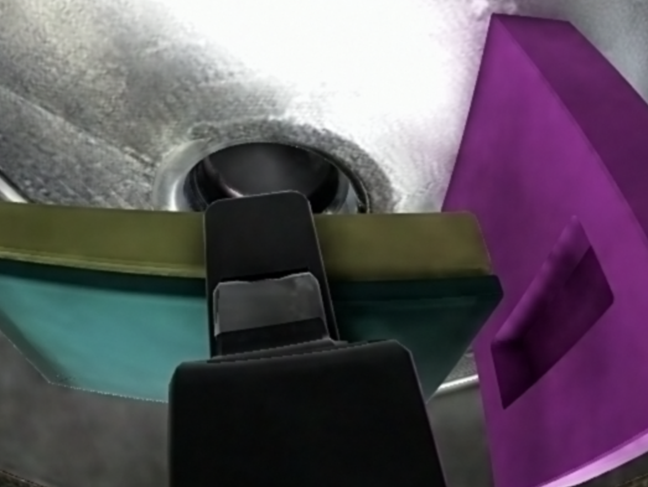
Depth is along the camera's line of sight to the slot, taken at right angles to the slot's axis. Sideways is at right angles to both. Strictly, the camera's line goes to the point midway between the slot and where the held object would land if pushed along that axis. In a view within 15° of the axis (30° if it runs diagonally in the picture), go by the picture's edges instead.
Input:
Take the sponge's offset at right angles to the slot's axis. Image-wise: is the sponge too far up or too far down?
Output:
Too far up

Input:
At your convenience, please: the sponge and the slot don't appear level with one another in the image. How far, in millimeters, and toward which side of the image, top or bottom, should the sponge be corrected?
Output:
Toward the bottom, 4.0 mm

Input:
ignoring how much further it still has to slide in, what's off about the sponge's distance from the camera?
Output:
it's too far
